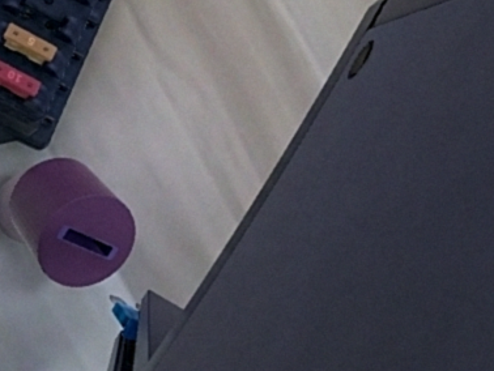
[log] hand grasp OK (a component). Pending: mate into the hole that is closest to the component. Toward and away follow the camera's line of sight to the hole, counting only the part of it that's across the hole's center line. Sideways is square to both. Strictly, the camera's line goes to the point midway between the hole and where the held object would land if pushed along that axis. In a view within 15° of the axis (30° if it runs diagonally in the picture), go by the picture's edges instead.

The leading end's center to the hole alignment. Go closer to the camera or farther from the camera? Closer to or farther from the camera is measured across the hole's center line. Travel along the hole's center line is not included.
Closer
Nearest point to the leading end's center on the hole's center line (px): (130, 293)
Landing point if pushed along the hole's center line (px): (86, 250)
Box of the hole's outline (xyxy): [62, 228, 113, 257]
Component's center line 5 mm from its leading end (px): (135, 310)
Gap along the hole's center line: 30.0 mm
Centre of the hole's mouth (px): (88, 243)

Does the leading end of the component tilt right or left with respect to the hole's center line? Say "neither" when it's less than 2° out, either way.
neither
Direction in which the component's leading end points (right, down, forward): [-0.43, -0.24, 0.87]
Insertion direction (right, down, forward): [-0.46, -0.28, 0.84]
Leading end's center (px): (127, 301)
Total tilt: 3°
